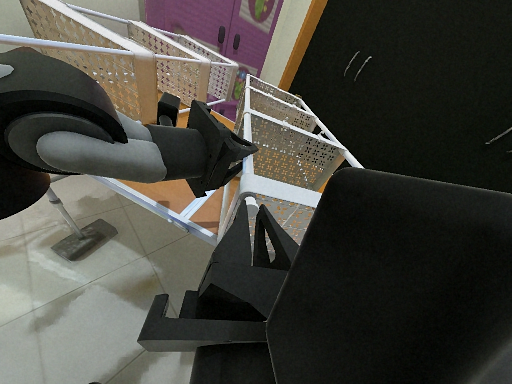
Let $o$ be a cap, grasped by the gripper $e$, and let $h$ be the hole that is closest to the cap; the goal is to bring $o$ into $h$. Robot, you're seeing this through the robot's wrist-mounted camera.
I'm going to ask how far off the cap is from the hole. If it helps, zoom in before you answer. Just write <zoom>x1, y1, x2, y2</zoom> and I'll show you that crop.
<zoom>190, 150, 290, 250</zoom>
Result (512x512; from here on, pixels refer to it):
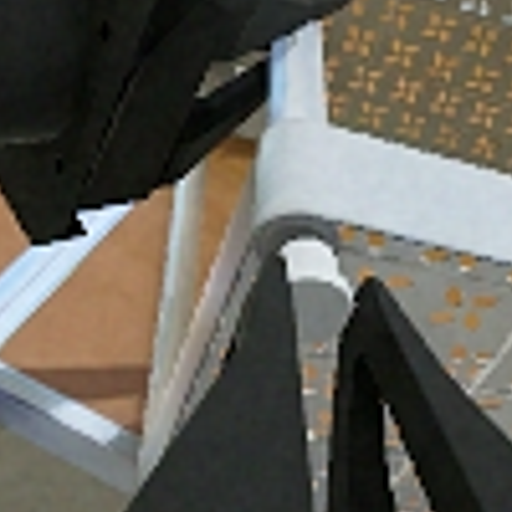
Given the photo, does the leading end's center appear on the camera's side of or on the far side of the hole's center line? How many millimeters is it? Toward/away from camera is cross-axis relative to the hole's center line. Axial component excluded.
Far side, 0.6 mm
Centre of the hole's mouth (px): [297, 247]
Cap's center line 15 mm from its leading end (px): [307, 309]
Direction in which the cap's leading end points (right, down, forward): [-0.05, -0.60, 0.80]
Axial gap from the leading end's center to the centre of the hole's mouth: 3.3 mm
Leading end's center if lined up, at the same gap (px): [297, 258]
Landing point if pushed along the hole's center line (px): [305, 249]
